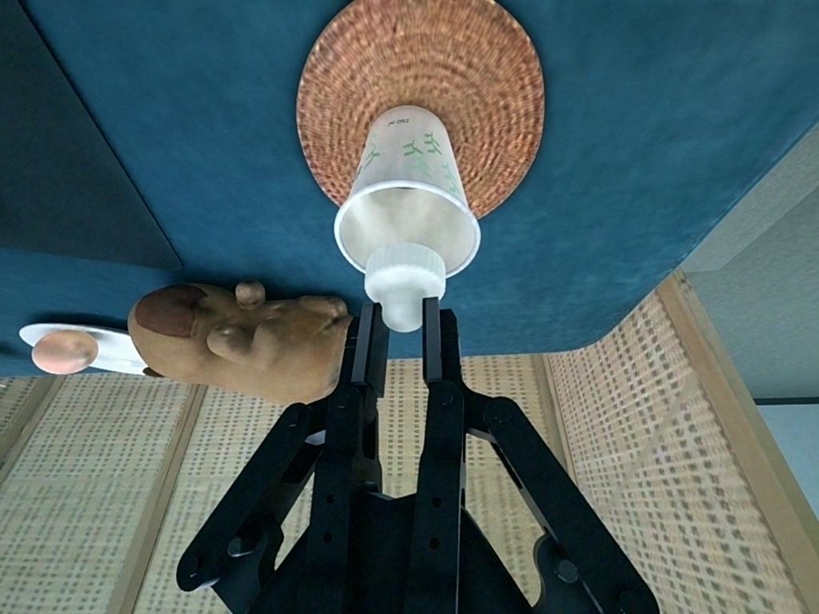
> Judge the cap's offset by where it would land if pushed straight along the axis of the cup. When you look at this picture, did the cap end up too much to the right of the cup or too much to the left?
left
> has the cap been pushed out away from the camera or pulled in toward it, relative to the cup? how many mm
pushed out away from the camera, 2.8 mm
